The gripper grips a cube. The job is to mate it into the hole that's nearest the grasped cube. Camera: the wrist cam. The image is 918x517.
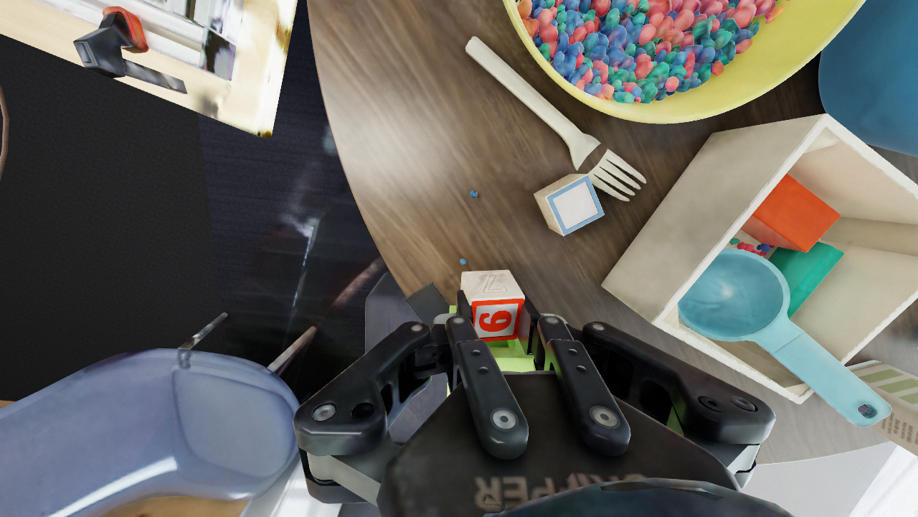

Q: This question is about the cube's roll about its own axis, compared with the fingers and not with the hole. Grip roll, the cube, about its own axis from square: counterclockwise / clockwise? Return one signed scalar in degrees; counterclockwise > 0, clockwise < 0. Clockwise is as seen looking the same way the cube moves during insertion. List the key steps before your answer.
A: Across its leading end, its midline runs from [462, 326] to [510, 322]
Square in the fingers, that would run from [462, 324] to [510, 324]
So it's rolled about 6° counterclockwise
Answer: 6

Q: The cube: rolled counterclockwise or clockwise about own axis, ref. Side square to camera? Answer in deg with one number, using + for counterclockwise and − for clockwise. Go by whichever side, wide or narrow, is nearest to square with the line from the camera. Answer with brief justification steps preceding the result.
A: Across its leading end, its midline runs from [462, 326] to [510, 322]
Square to the camera, that would run from [462, 321] to [511, 328]
So it's rolled about 18° counterclockwise
Answer: 18

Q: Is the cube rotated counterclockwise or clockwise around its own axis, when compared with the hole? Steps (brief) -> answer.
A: Across its leading end, its midline runs from [462, 326] to [510, 322]
Matched to the hole, that would run from [462, 324] to [511, 325]
So it's rolled about 8° counterclockwise
Answer: Counterclockwise
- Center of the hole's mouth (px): [486, 328]
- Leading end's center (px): [486, 324]
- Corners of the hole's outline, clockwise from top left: [460, 311], [507, 312], [516, 347], [461, 346]
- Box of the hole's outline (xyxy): [460, 311, 516, 347]
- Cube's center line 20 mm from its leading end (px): [489, 298]
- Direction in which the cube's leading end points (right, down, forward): [-0.04, 0.89, 0.46]
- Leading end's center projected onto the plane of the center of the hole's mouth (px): [486, 327]
